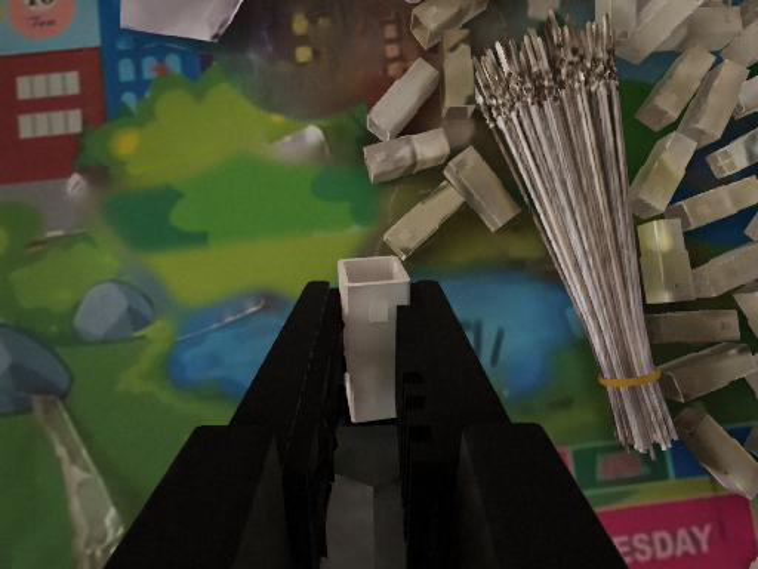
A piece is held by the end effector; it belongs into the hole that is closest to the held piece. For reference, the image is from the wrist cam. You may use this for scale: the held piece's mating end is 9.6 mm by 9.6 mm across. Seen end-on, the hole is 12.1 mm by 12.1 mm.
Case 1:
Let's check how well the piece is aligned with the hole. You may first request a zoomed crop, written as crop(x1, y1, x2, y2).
crop(250, 180, 530, 460)
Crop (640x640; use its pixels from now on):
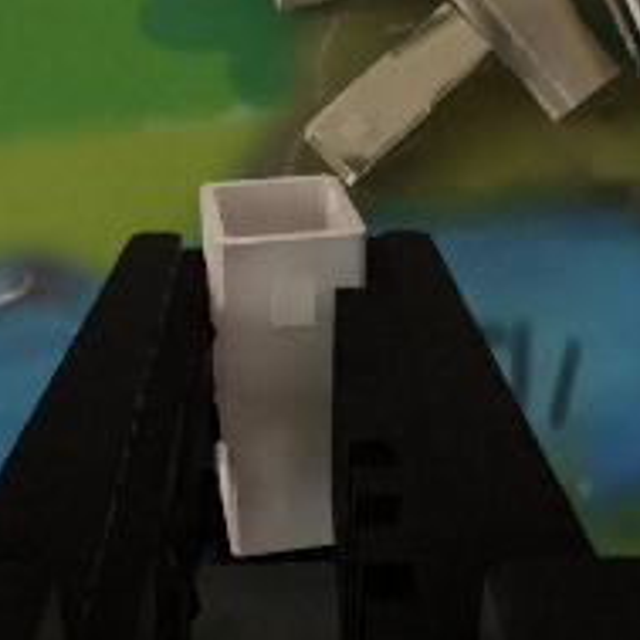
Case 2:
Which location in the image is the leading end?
(281, 508)
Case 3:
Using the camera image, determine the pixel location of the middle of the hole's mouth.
(277, 525)
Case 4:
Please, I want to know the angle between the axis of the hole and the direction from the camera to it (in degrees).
63
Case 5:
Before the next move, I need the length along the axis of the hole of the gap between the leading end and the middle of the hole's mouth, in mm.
3
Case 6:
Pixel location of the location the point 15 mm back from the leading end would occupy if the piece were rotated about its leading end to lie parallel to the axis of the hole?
(279, 322)
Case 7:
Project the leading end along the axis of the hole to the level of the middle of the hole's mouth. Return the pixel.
(281, 538)
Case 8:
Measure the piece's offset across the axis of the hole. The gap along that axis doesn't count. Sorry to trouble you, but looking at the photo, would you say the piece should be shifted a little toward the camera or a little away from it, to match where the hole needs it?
away
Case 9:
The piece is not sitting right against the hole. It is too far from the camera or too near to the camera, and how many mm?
Too near to the camera, by 2 mm.
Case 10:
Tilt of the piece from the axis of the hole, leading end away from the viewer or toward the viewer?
away
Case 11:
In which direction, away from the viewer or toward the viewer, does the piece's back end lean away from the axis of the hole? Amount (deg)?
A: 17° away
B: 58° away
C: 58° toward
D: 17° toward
D
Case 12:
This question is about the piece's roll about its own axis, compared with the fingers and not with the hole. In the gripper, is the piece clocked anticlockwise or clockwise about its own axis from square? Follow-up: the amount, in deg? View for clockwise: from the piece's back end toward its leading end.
10° anticlockwise
